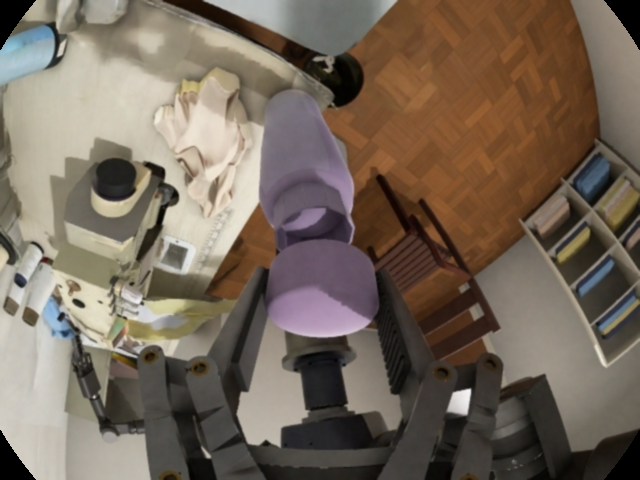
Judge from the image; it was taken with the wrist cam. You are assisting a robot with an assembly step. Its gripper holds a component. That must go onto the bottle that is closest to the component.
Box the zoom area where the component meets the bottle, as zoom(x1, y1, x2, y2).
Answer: zoom(230, 140, 410, 320)
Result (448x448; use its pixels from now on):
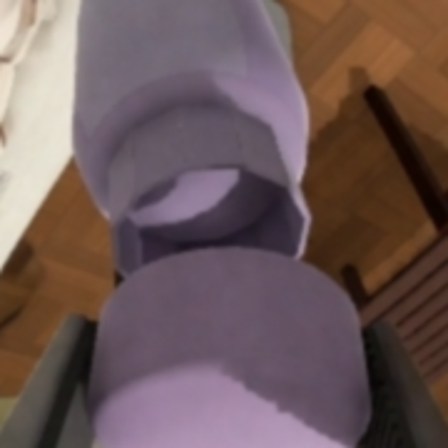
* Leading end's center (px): (228, 332)
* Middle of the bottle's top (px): (211, 242)
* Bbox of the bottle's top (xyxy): [110, 164, 308, 306]
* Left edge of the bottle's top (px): (112, 261)
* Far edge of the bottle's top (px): (223, 304)
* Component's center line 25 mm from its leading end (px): (228, 436)
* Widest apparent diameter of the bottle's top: 201 px
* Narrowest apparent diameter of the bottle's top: 139 px
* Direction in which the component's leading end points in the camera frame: [0.01, -0.73, 0.68]
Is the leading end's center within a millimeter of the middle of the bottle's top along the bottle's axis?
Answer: No
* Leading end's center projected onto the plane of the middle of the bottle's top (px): (211, 243)
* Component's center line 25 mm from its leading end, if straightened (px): (248, 434)
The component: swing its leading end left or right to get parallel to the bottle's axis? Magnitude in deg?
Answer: Left, 9°
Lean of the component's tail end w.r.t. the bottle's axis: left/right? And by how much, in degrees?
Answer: Left, 9°
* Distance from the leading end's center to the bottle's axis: 0.3 mm
